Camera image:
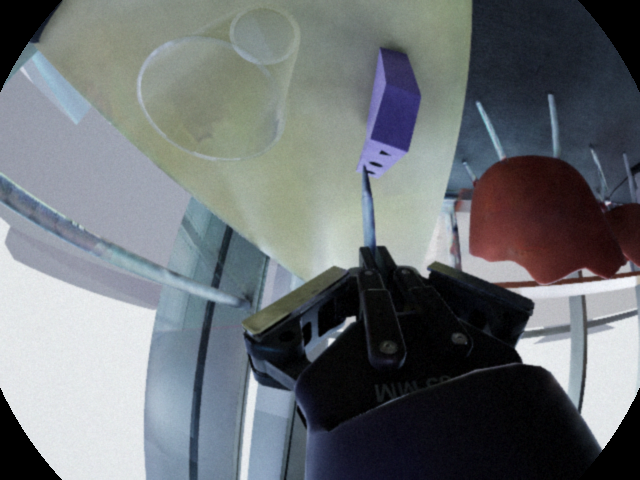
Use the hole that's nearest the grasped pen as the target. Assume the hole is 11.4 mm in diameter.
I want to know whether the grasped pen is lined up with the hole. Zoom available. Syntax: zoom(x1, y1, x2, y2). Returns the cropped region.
zoom(310, 120, 410, 220)
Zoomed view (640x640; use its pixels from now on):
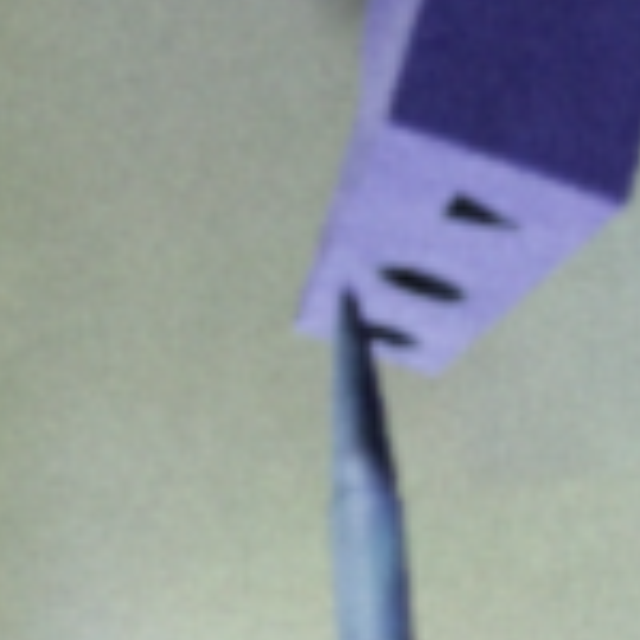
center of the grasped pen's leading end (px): [345, 281]
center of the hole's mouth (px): [421, 284]
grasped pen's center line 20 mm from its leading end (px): [358, 424]
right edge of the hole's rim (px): [464, 298]
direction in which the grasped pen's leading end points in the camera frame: [-0.01, -0.98, 0.21]
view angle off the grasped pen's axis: 60°
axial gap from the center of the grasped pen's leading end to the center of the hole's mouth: 2.8 mm
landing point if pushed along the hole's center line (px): [351, 261]
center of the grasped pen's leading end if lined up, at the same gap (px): [415, 304]
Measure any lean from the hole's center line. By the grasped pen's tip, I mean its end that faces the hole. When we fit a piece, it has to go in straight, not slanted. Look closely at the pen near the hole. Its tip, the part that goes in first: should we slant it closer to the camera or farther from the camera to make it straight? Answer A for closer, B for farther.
A
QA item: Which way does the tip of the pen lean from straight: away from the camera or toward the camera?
The tip leans 17° away from the camera.
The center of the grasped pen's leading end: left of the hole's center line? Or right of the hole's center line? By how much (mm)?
left, 9.2 mm
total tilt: 26°
